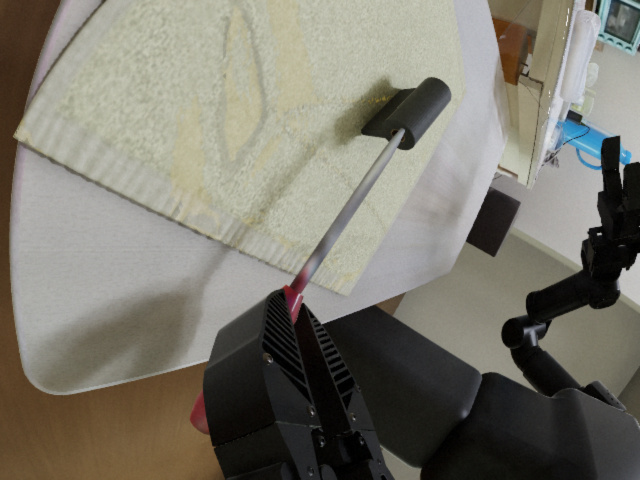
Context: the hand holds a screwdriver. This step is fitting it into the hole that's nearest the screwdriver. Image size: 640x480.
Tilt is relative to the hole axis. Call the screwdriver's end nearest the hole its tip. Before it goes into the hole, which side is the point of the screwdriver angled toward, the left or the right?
It's angled toward the left.

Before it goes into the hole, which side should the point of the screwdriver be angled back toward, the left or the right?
It should be angled back toward the right.

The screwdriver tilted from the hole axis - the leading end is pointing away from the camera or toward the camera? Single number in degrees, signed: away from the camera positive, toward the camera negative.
-4.7

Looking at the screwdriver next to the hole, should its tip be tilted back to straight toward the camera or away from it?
Its tip should be tilted back away from the camera.

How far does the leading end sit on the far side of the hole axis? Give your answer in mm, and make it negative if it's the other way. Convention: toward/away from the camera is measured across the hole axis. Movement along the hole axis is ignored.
-9.9
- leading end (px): (403, 129)
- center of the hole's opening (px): (397, 135)
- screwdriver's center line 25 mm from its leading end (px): (379, 164)
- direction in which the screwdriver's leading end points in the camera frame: [0.56, -0.81, 0.17]
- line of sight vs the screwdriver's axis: 55.3 degrees
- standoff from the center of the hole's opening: 2.4 mm
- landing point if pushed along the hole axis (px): (405, 127)
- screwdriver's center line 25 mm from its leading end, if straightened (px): (376, 159)
